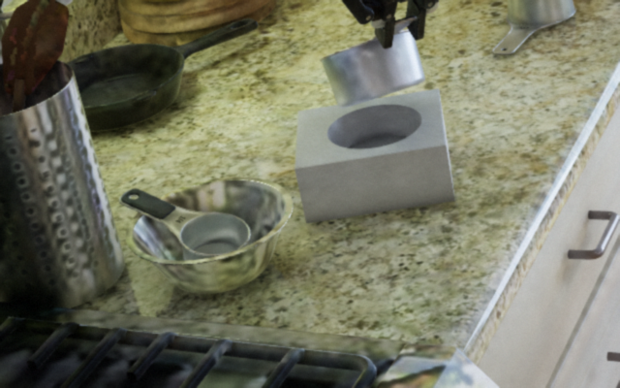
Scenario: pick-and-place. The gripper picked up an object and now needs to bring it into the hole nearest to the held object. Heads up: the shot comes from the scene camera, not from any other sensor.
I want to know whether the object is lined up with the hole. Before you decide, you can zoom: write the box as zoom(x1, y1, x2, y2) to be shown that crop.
zoom(310, 30, 500, 220)
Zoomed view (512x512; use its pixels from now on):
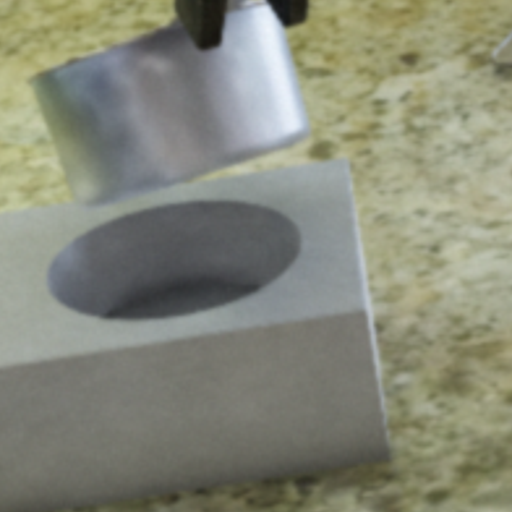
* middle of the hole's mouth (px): (173, 258)
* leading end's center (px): (195, 175)
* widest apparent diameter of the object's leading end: 243 px
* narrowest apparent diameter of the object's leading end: 7 px
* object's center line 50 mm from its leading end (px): (149, 28)
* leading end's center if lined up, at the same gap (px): (162, 198)
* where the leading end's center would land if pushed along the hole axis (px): (206, 235)
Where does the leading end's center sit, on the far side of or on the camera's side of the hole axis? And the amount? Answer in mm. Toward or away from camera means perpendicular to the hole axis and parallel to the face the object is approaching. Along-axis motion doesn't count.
far side, 13 mm
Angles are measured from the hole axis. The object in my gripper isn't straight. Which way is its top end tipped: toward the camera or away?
Away from the camera.
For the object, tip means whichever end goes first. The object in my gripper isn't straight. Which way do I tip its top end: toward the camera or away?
Toward the camera.
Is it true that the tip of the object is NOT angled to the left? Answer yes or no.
yes
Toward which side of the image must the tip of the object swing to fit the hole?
Left
